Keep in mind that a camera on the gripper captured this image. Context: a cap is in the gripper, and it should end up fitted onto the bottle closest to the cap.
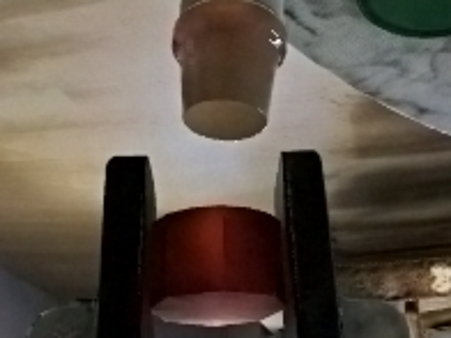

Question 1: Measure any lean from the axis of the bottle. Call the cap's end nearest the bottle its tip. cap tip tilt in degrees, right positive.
-5

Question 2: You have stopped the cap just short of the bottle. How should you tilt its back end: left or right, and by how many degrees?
Left, 5°

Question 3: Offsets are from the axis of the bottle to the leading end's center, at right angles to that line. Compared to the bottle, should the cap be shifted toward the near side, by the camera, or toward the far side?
Toward the far side, 10.9 mm.

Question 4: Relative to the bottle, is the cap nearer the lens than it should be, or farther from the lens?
Nearer

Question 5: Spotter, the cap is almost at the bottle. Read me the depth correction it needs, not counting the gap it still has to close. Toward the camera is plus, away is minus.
-10.9 mm
